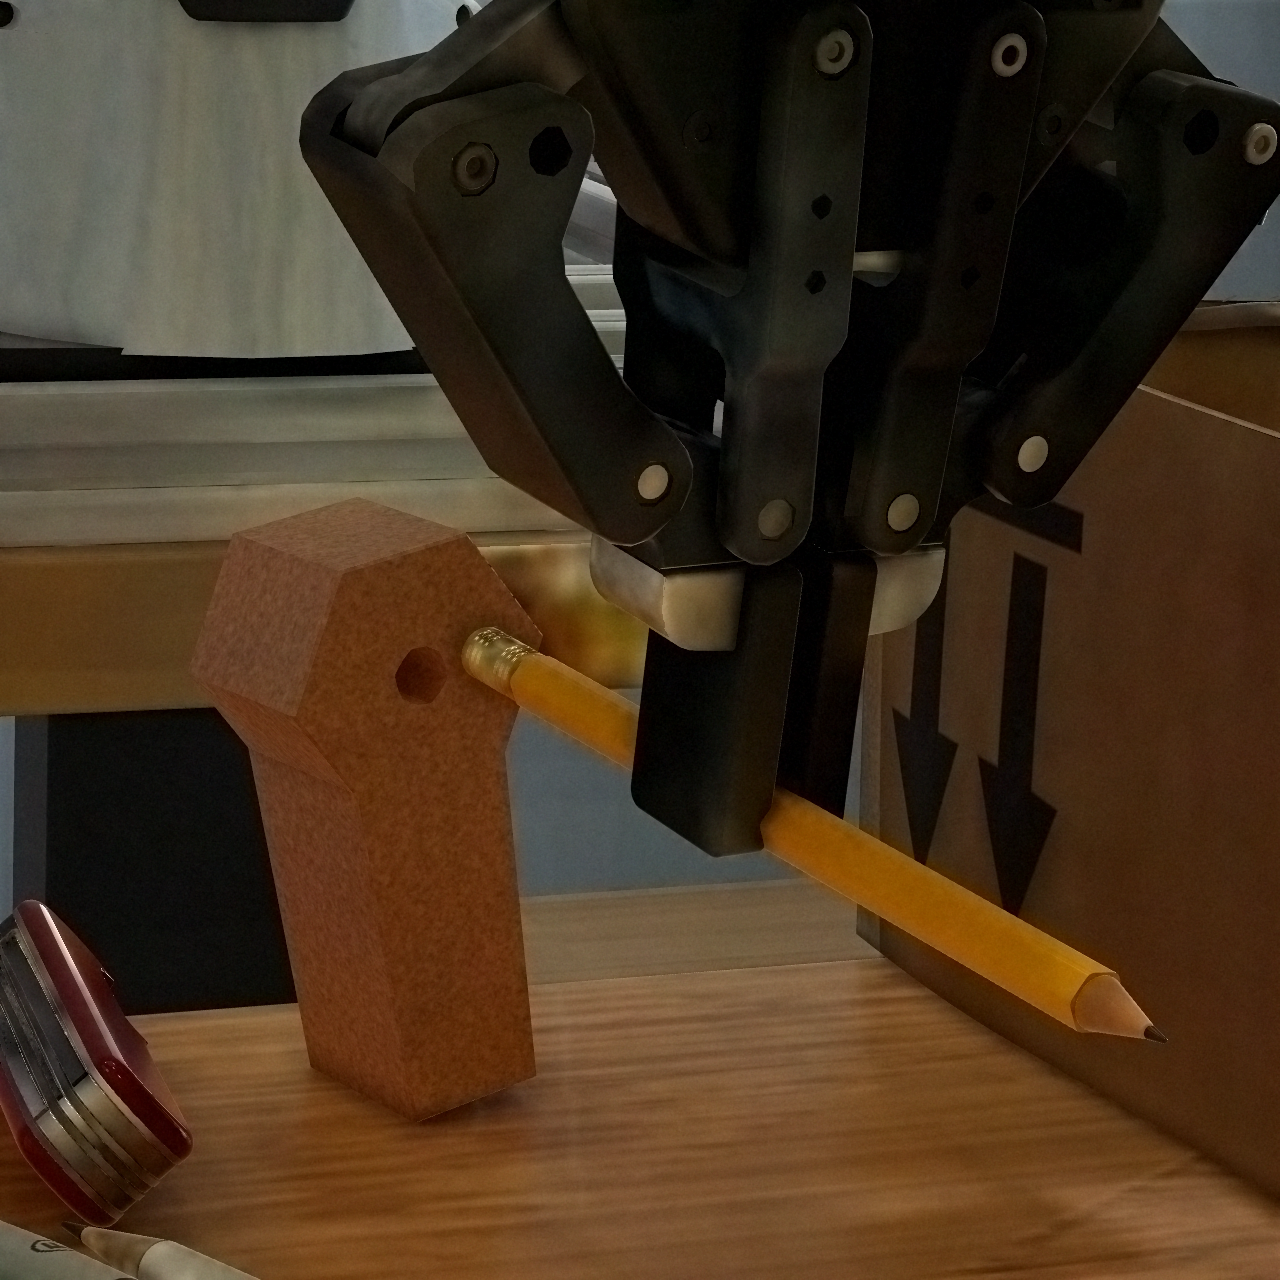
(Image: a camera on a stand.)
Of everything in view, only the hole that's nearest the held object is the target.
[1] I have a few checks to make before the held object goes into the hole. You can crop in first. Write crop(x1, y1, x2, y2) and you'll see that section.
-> crop(350, 450, 660, 760)
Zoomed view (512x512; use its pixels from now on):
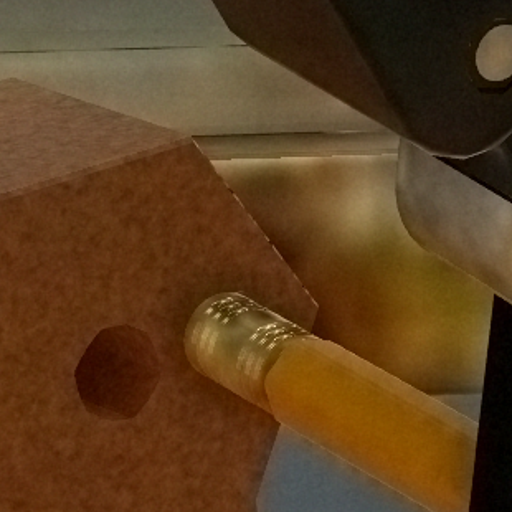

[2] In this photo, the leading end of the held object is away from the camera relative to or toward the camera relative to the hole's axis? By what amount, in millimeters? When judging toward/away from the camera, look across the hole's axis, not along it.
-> Toward, 2.8 mm

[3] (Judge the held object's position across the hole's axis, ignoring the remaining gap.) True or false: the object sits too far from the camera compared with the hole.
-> False

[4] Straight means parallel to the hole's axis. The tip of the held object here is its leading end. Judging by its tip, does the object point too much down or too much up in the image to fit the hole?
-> up

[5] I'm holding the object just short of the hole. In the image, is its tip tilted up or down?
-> Up
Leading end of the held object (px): (222, 332)
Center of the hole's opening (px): (118, 373)
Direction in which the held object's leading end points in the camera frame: [-0.53, -0.29, 0.80]
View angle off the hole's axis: 35 degrees
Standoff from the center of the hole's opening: 16.1 mm
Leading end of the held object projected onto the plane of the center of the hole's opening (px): (118, 293)
